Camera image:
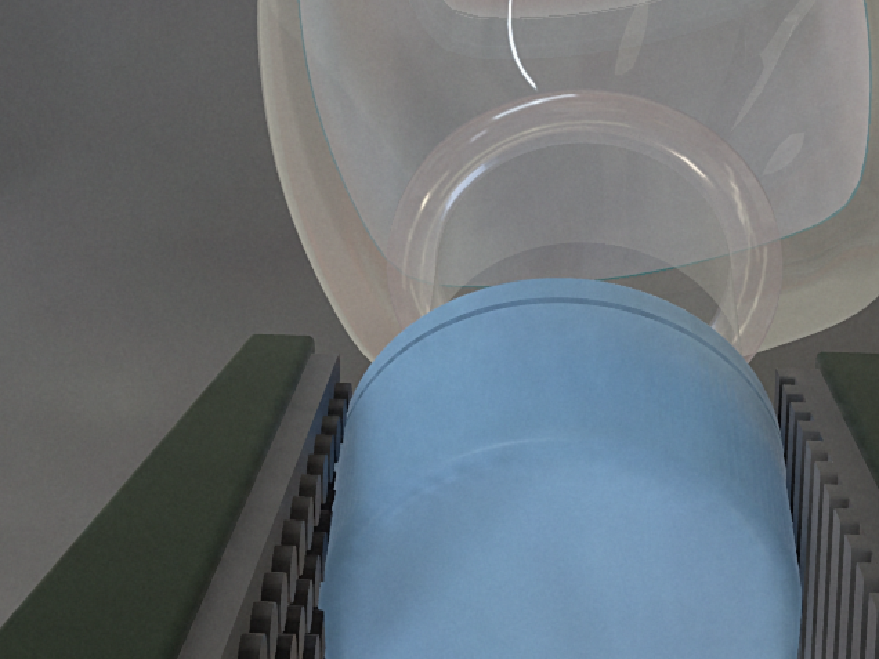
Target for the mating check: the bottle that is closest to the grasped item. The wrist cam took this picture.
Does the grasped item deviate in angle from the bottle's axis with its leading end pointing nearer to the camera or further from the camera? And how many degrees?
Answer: 1° nearer
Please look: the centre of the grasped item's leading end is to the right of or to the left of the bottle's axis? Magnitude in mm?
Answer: 2 mm left
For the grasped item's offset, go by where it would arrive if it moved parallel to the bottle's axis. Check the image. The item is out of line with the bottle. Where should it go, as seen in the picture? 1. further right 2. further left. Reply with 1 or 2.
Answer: 1
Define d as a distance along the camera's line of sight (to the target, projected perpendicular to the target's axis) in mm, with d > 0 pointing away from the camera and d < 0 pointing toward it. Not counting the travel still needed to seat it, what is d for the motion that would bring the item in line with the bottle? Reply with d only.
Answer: 2
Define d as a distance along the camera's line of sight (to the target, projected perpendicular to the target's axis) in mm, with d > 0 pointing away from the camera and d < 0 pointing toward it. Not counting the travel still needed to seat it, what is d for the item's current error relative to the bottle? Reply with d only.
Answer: -2
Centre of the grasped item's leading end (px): (559, 464)
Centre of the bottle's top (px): (582, 275)
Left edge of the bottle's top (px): (384, 271)
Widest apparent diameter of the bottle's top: 396 px
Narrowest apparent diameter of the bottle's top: 344 px
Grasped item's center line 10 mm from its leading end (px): (559, 553)
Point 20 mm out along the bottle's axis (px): (581, 404)
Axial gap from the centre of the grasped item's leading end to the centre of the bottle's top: 30 mm
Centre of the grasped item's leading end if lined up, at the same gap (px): (581, 484)
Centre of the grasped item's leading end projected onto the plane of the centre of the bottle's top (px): (564, 257)
